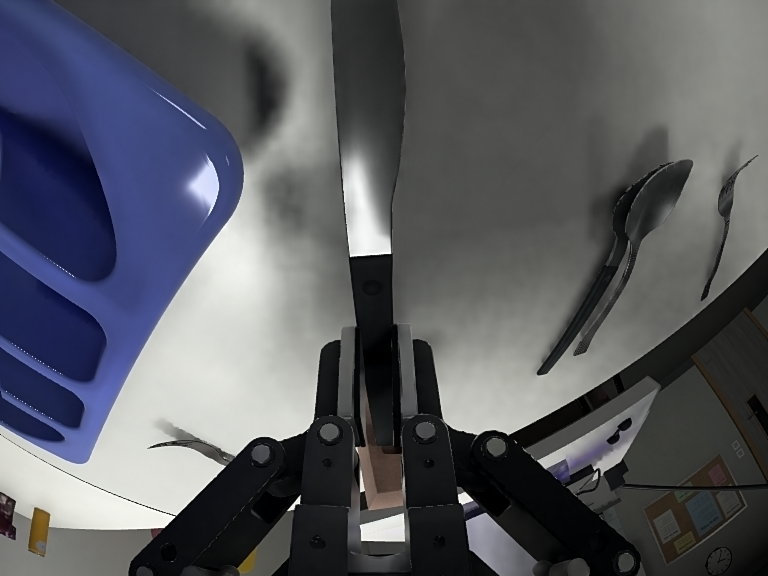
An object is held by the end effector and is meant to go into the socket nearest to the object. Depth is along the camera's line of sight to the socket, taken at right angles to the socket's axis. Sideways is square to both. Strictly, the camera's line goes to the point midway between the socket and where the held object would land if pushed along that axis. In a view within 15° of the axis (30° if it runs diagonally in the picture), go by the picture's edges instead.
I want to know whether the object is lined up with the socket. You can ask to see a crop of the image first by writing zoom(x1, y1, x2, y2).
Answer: zoom(340, 390, 440, 490)
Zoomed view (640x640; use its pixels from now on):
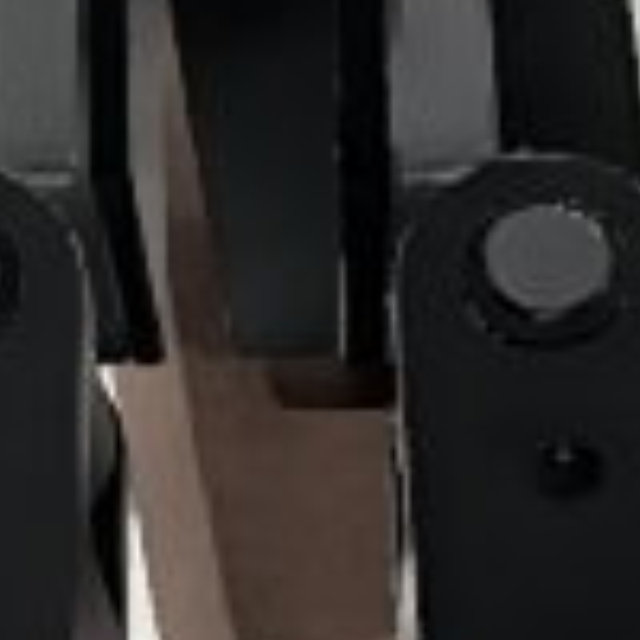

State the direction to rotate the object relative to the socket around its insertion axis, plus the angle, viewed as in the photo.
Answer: counterclockwise, 7°

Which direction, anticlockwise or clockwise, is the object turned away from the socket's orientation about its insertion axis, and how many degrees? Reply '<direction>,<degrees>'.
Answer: clockwise,7

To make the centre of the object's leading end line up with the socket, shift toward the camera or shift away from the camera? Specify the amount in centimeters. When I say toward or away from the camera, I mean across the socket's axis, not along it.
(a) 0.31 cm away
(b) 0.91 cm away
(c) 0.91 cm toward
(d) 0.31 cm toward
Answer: a

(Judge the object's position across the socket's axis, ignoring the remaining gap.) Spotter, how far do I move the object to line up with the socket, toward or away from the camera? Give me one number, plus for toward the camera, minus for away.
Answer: -3.1 mm

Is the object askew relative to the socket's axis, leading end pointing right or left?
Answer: Right

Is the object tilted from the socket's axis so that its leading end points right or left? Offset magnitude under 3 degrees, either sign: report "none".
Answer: Right
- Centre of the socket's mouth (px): (365,358)
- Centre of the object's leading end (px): (292,347)
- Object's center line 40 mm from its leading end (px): (271,70)
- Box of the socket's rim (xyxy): [257, 298, 469, 411]
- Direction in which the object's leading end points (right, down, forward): [0.04, 0.82, 0.58]
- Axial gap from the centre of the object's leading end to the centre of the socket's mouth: 0.31 cm
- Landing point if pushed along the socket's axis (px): (286,362)
